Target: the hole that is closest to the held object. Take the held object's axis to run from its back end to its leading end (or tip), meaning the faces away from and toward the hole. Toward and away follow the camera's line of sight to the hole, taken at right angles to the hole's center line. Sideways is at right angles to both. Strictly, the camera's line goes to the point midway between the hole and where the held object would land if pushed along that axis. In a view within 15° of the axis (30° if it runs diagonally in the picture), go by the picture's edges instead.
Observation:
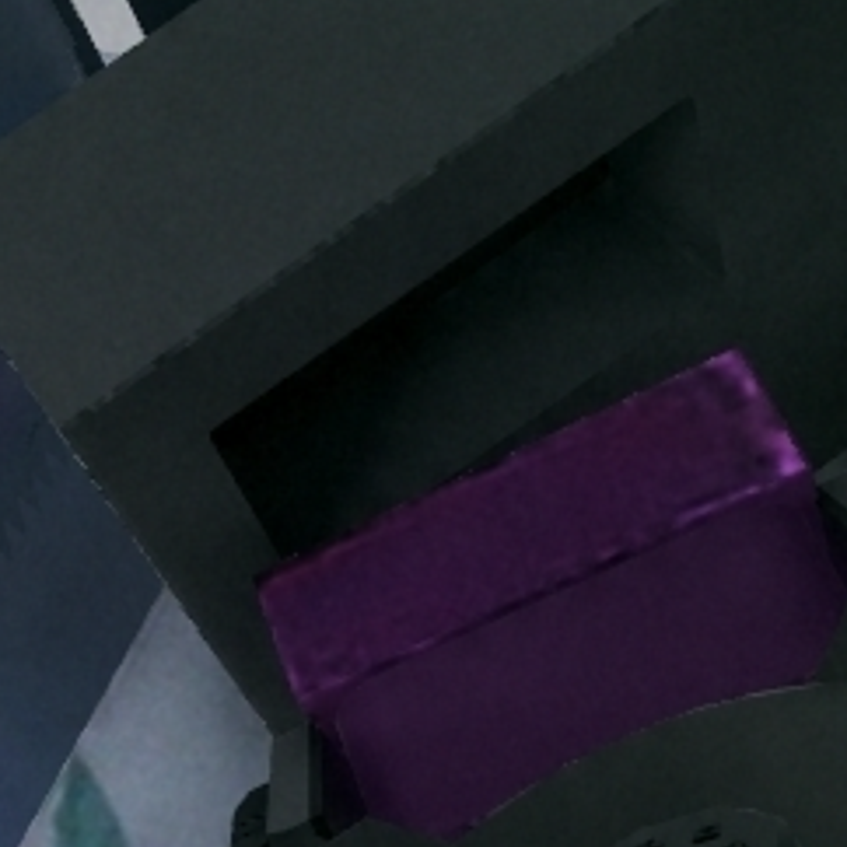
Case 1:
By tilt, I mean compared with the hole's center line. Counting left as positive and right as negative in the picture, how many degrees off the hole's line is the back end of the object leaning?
14°
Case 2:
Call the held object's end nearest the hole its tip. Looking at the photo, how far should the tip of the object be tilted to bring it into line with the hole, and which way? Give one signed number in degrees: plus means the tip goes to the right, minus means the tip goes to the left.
-14°
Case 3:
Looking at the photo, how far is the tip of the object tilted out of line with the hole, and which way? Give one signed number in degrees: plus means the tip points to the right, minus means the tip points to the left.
14°
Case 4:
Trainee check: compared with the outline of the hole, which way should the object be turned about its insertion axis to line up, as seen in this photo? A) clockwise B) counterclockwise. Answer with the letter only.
A
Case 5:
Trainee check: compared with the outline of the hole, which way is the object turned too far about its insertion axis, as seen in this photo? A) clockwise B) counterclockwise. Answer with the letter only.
B
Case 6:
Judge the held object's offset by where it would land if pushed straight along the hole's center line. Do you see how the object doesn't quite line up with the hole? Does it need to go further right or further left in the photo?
It needs to go further right.
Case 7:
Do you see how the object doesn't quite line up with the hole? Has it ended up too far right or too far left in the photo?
It's ended up too far left.
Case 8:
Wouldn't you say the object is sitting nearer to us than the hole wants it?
No
